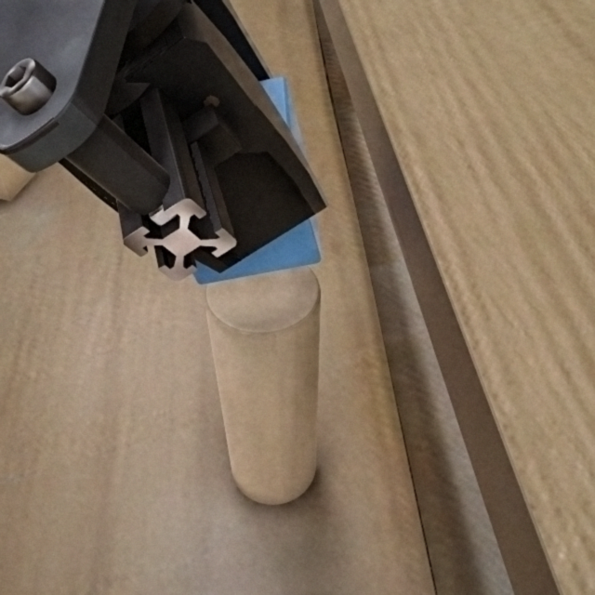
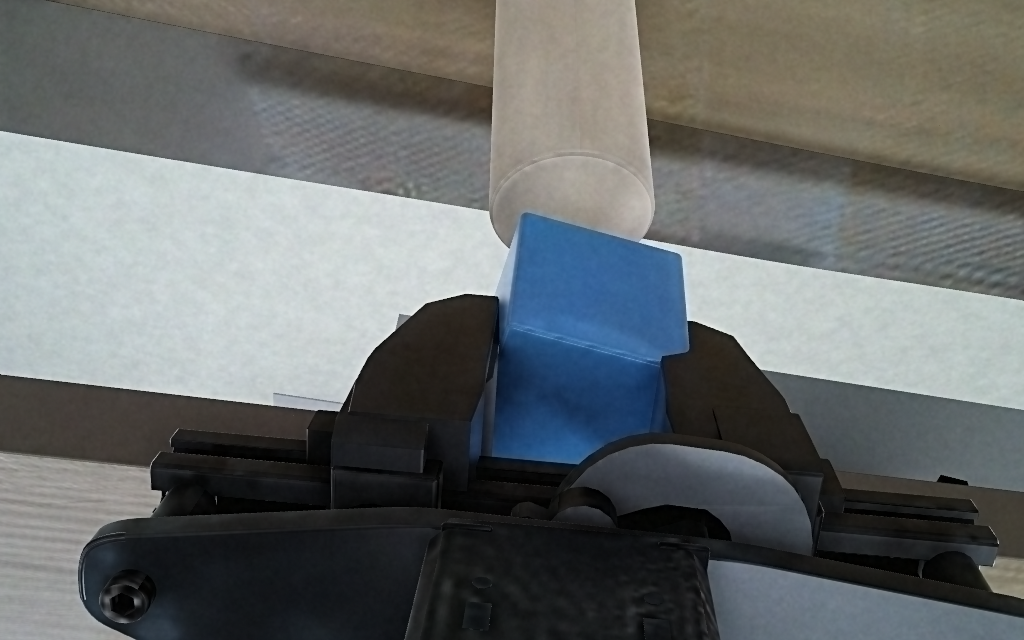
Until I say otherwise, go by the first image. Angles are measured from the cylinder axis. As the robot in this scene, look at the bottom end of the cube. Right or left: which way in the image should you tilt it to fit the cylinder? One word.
left

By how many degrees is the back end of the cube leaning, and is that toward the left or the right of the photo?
12°, toward the left.

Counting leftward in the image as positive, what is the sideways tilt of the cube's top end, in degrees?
12°

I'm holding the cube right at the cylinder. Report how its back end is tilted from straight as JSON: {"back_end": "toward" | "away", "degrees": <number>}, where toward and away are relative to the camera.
{"back_end": "toward", "degrees": 7}
